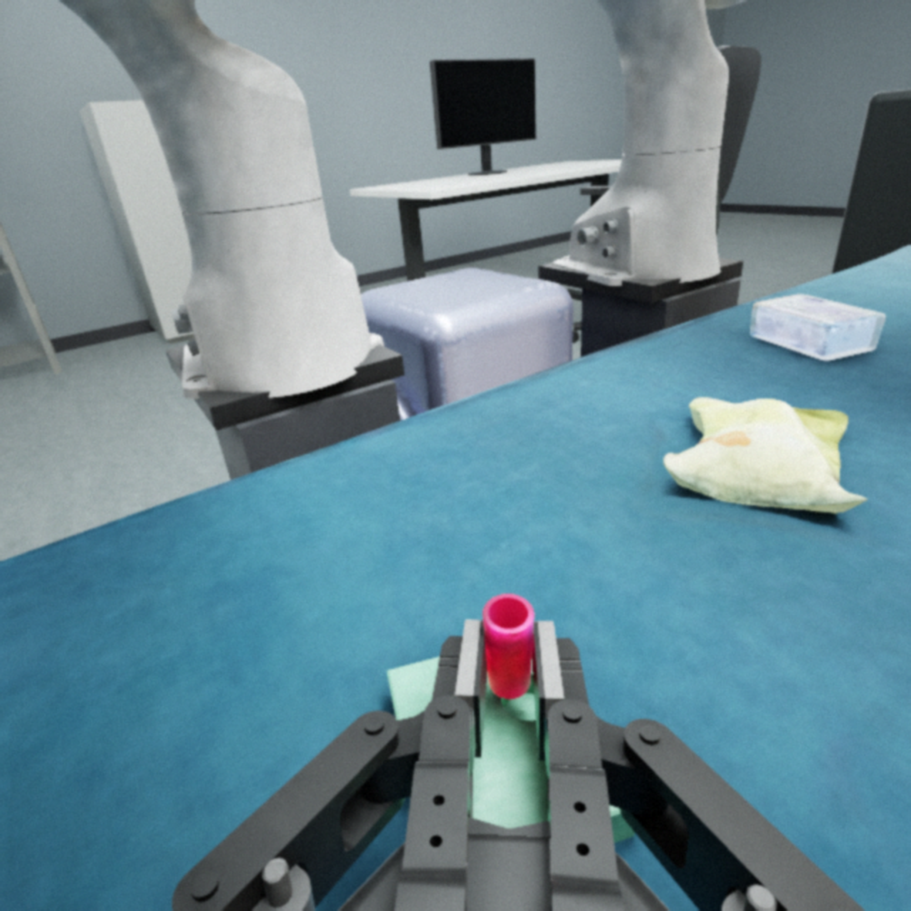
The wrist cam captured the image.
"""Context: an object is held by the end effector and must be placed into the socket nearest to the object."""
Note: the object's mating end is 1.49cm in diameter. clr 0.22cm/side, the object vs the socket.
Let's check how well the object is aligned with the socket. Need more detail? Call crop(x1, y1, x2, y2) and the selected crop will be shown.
crop(380, 520, 610, 750)
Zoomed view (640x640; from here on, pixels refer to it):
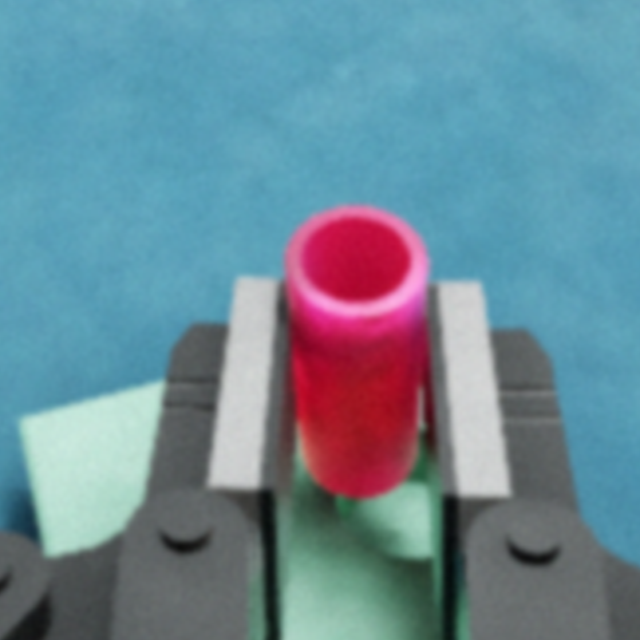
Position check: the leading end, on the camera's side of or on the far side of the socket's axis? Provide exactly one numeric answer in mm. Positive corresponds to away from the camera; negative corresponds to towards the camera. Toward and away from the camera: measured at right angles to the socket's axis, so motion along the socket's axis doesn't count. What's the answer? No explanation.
2.5
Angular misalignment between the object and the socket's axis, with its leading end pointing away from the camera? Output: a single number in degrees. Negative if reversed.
6
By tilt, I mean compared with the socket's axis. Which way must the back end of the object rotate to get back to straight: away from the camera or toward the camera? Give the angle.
Away from the camera, 6°
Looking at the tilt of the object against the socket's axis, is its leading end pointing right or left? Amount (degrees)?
Left, 1°
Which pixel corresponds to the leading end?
(358, 449)
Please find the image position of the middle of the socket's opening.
(413, 490)
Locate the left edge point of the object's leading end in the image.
(300, 449)
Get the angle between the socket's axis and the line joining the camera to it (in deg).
39°
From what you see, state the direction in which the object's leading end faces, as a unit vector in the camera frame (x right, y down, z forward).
[0.06, 0.82, 0.57]
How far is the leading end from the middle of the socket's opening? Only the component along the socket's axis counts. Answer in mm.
4.4 mm
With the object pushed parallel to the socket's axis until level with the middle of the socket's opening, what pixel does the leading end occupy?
(360, 474)
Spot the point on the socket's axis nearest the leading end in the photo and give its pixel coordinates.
(412, 465)
